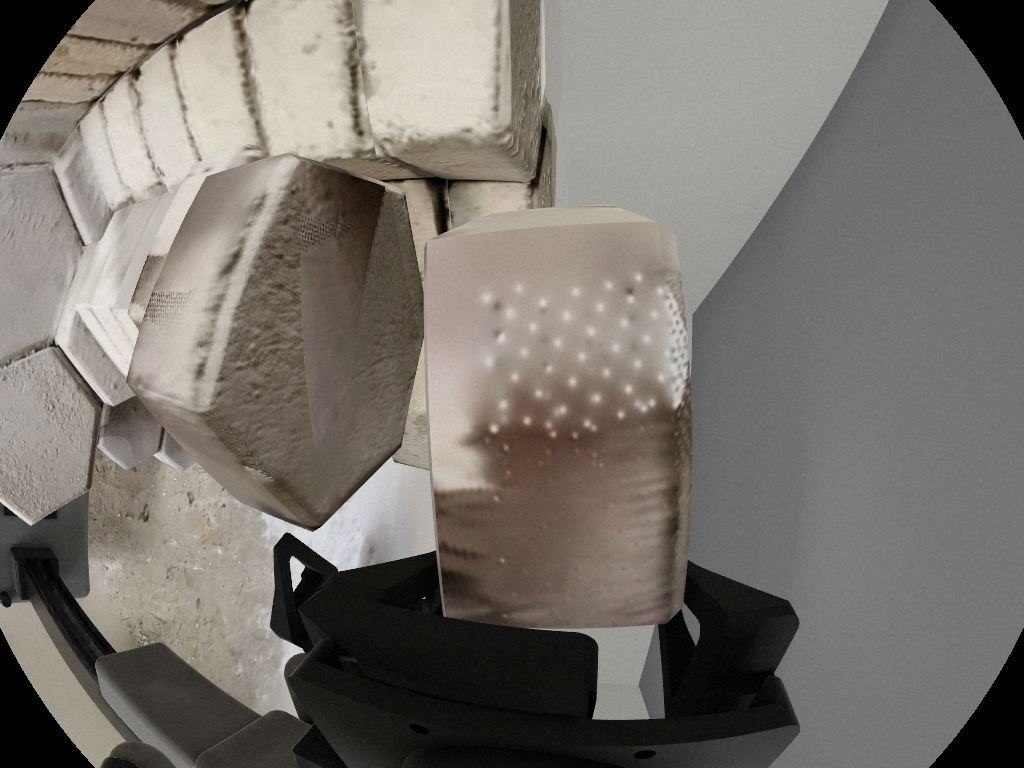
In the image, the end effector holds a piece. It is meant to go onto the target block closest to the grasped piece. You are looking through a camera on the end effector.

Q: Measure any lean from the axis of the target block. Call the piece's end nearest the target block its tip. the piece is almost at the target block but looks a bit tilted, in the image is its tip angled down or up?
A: its tip is angled down.

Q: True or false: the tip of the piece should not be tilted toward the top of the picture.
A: False

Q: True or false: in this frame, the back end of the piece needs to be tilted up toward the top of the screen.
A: False

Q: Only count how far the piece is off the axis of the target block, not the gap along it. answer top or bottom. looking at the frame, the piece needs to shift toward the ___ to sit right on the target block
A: top

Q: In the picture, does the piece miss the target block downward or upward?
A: It misses downward in the picture.

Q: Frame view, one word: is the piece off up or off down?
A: down
